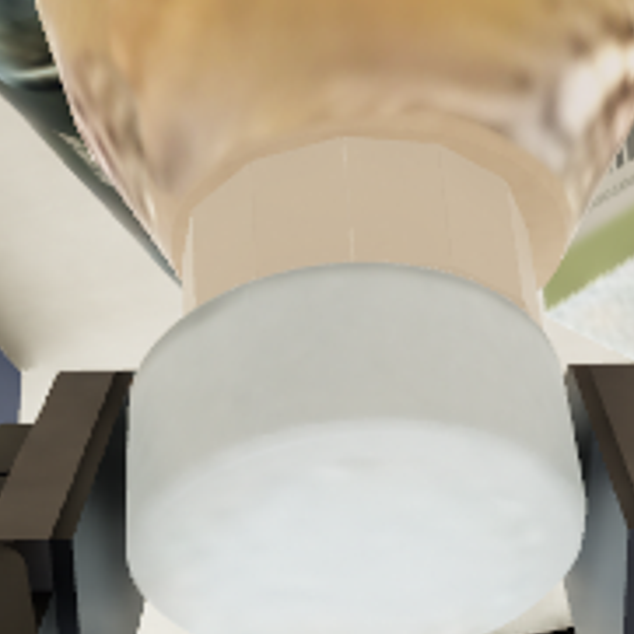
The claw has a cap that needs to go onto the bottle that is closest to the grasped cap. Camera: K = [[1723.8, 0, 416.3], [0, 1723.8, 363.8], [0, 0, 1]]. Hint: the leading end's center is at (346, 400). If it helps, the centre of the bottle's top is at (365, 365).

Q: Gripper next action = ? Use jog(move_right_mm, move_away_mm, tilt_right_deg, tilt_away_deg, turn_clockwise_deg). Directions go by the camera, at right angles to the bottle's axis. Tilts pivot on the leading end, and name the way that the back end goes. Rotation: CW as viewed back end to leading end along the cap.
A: jog(2.0, 2.1, -1, 5, 0)
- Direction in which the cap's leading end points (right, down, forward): [-0.09, -0.79, 0.61]
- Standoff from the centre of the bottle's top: 4.9 mm
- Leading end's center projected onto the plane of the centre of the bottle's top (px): (343, 355)
